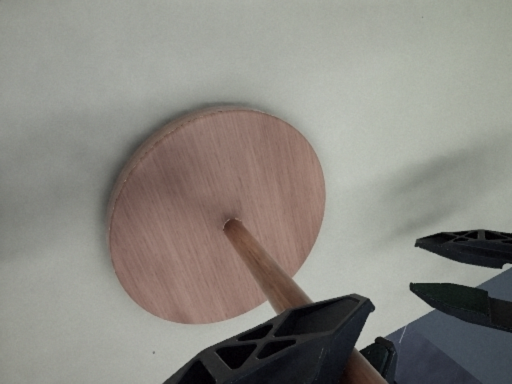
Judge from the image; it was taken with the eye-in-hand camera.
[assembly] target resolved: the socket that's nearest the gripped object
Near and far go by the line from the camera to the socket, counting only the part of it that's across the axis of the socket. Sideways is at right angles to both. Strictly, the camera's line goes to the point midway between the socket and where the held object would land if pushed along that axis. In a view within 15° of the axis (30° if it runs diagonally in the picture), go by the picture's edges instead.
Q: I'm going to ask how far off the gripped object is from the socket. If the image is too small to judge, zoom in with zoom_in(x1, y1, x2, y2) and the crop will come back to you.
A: zoom_in(200, 190, 300, 290)
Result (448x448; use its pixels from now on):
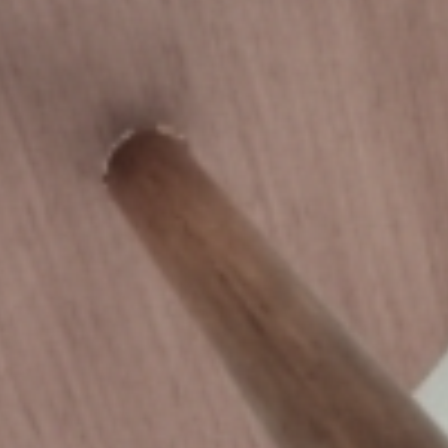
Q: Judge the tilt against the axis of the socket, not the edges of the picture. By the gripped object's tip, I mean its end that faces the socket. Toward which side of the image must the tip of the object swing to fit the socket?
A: Left
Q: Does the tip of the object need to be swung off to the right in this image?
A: No.
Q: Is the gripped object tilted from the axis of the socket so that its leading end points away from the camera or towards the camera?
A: Away
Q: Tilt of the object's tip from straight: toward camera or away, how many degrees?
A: Away, 20°
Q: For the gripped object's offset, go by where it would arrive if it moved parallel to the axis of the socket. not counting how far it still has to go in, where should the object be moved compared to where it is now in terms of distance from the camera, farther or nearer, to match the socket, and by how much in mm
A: farther, 2.0 mm
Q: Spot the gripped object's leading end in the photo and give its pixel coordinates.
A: [147, 172]
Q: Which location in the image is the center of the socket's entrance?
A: [147, 167]
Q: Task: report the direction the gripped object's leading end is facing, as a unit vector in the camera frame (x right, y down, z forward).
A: [-0.24, -0.14, 0.96]
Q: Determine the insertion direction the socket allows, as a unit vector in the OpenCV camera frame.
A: [-0.47, -0.35, 0.81]
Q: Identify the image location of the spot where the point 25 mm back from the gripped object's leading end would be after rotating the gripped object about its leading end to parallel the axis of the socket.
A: [231, 258]
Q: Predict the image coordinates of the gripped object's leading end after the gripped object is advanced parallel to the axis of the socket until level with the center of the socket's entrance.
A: [136, 161]
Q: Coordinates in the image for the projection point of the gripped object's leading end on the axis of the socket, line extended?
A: [157, 177]
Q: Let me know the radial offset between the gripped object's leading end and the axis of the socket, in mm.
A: 2.0
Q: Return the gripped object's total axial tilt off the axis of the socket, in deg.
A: 20
